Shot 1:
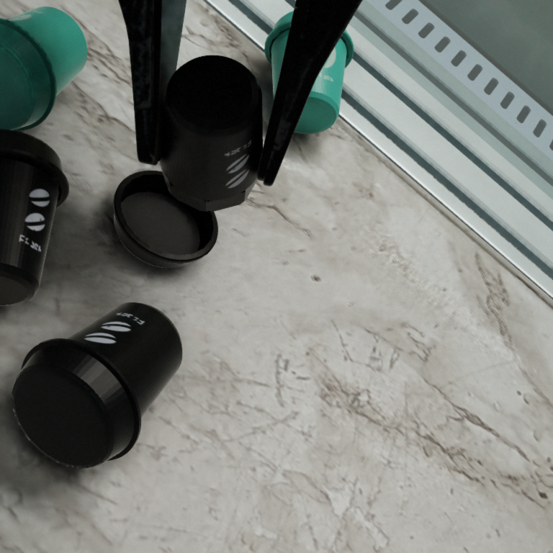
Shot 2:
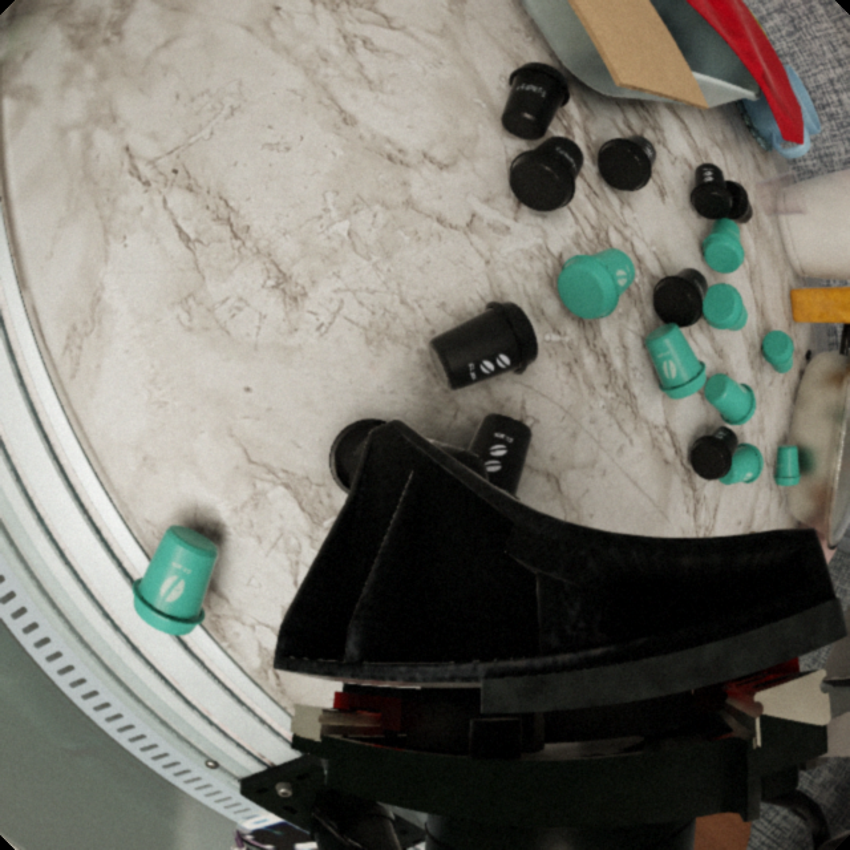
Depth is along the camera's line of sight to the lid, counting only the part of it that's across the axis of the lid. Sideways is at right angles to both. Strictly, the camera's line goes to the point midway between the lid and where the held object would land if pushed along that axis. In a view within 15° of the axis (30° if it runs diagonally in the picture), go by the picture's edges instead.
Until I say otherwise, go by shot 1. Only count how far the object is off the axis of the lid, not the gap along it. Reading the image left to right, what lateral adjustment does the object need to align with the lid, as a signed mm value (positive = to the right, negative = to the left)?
-3.3 mm
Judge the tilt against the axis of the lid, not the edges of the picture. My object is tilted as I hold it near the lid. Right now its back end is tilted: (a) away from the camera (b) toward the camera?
b
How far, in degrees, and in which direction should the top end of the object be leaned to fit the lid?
15° to the right
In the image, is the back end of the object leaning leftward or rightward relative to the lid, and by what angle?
Leftward, 15°
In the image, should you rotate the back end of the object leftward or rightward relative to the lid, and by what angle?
Rightward, 15°
